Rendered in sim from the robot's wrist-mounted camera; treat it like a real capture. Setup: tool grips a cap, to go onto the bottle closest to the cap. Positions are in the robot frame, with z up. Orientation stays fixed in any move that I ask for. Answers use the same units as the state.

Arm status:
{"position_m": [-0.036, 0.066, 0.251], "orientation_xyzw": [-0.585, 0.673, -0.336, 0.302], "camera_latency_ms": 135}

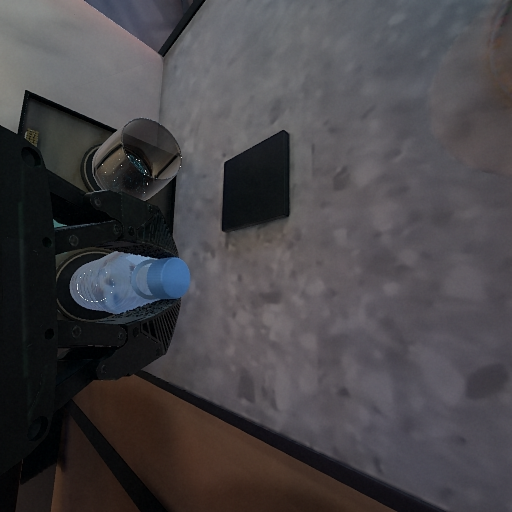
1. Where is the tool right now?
[-0.036, 0.066, 0.251]

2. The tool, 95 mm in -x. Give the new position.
[-0.131, 0.066, 0.251]

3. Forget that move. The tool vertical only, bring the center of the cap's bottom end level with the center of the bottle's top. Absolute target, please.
[-0.036, 0.066, 0.244]
